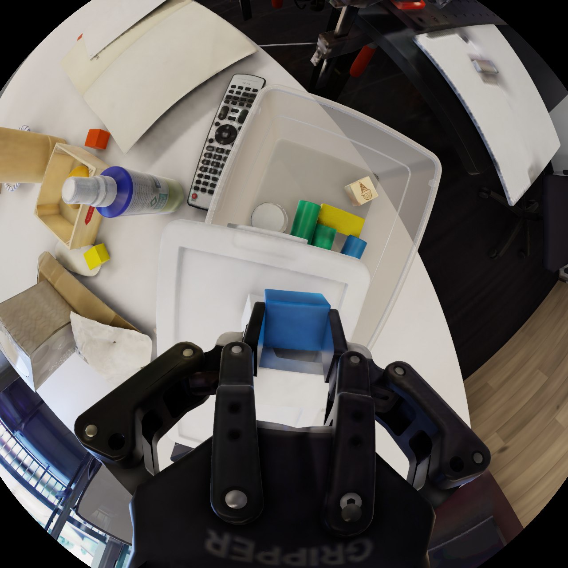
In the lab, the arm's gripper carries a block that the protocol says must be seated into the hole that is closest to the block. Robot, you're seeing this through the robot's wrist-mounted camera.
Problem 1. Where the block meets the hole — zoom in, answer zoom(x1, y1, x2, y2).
zoom(210, 230, 370, 390)
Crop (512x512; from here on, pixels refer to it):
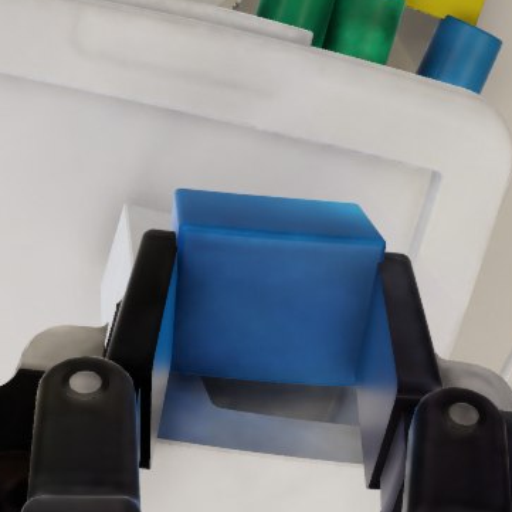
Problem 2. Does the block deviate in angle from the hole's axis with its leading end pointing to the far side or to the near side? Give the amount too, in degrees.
Far side, 6°
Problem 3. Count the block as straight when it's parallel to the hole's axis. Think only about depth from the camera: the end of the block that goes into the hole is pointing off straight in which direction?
Away from the camera
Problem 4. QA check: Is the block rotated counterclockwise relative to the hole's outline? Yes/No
No
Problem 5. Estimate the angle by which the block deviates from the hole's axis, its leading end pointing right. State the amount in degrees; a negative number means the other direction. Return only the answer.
11
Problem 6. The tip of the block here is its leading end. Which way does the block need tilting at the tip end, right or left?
Left
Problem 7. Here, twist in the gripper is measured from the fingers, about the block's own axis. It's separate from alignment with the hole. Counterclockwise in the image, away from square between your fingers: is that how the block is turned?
Yes
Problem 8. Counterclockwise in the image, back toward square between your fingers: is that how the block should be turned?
No
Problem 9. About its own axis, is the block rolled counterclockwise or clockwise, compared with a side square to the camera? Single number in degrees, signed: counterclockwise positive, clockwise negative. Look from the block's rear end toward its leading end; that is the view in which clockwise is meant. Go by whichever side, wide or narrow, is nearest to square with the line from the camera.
6
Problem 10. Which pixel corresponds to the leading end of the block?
[256, 357]
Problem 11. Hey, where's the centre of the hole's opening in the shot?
[288, 390]
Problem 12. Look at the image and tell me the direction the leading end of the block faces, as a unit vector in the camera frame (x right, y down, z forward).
[-0.10, 0.94, 0.34]
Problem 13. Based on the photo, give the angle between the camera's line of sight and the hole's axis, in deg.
60°
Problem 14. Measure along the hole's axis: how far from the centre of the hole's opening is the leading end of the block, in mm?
4.9 mm
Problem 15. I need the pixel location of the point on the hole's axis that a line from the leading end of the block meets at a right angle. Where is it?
[297, 370]
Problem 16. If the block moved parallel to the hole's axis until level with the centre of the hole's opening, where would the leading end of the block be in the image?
[248, 378]
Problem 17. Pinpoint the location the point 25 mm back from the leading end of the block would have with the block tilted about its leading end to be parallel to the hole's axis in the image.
[301, 240]
